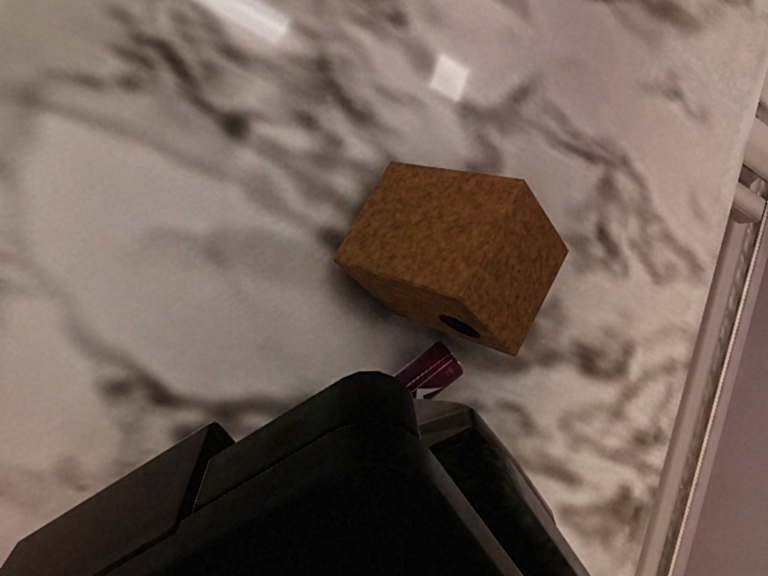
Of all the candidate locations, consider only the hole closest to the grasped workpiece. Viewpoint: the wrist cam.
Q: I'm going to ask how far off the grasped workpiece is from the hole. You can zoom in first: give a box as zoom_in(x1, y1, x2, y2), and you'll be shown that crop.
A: zoom_in(380, 290, 540, 450)
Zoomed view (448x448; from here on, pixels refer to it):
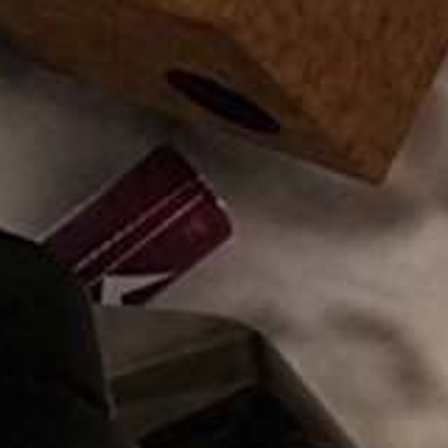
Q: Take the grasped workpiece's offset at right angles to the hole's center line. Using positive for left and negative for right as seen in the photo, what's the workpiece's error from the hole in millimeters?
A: -1.7 mm
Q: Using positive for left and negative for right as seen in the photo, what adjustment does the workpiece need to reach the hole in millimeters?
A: +1.7 mm
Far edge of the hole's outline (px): (216, 114)
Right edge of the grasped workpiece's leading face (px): (239, 231)
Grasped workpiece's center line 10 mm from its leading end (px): (112, 256)
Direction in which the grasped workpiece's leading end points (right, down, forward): [0.79, -0.60, 0.14]
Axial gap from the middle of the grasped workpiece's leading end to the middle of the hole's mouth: 5.5 mm
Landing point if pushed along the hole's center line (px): (230, 130)
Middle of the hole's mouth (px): (222, 102)
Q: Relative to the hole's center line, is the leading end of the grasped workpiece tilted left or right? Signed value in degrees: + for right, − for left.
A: 23
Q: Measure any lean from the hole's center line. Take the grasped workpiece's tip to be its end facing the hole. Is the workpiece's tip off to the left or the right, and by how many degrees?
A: The right, 23°
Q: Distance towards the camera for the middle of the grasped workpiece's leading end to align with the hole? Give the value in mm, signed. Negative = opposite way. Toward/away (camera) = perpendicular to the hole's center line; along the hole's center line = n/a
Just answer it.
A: 8.6
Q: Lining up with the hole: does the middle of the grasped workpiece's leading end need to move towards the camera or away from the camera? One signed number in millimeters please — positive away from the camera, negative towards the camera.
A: -8.6
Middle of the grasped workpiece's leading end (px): (202, 185)
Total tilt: 23 degrees
